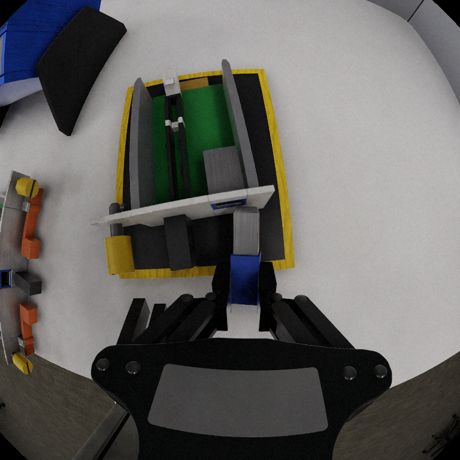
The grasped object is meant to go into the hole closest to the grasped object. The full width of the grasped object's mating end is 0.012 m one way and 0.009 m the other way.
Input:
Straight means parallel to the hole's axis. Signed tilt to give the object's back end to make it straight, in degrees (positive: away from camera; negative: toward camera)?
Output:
-13°
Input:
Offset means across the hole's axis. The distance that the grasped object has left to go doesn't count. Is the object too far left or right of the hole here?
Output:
right
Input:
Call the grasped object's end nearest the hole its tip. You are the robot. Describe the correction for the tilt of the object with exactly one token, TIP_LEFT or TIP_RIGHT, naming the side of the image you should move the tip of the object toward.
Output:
TIP_LEFT
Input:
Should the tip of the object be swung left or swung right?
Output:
It should be swung left.
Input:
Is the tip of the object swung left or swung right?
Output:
It's swung right.
